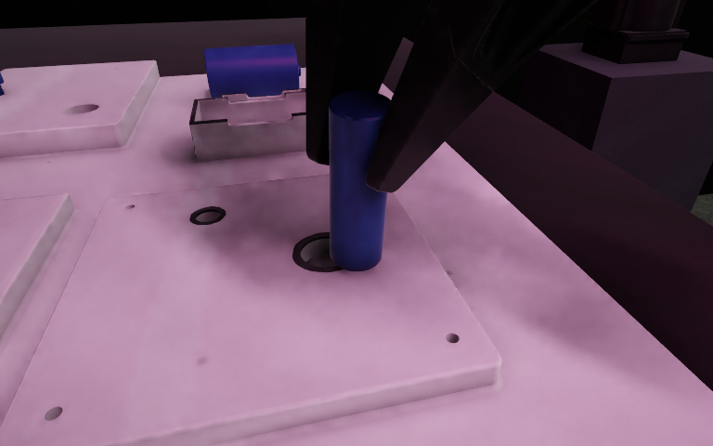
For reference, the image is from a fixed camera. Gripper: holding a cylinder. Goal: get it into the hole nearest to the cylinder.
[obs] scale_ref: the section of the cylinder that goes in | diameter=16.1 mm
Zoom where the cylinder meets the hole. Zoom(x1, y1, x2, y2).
zoom(200, 60, 480, 340)
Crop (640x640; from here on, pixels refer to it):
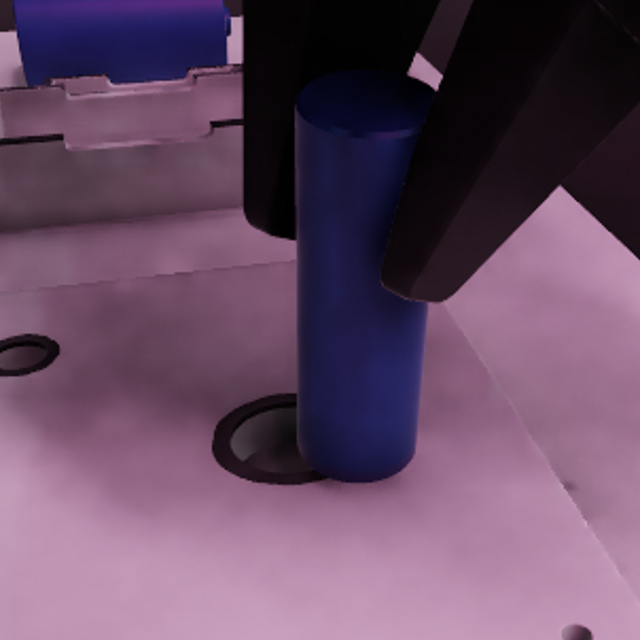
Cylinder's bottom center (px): (356, 443)
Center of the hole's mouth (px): (291, 435)
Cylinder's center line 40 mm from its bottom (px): (367, 180)
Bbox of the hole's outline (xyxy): [229, 402, 352, 473]
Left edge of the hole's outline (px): (229, 438)
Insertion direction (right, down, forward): [0.01, 0.85, 0.53]
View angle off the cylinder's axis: 46°
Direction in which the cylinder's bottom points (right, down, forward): [-0.03, 0.77, 0.64]
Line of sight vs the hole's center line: 55°
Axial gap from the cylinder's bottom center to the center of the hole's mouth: 1.6 mm
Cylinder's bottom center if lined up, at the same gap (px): (290, 426)
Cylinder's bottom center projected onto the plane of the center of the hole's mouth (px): (357, 453)
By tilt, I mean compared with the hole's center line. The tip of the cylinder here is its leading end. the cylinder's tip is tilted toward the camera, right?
no
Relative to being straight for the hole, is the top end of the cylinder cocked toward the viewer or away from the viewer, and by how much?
Toward the viewer, 8°
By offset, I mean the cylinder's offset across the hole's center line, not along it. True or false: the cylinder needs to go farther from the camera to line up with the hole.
True
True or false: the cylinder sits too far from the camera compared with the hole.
False
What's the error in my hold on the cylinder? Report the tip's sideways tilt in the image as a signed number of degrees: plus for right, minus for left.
-2°
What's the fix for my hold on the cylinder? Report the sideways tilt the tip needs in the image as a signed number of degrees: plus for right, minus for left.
2°
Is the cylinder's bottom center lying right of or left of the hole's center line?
Right
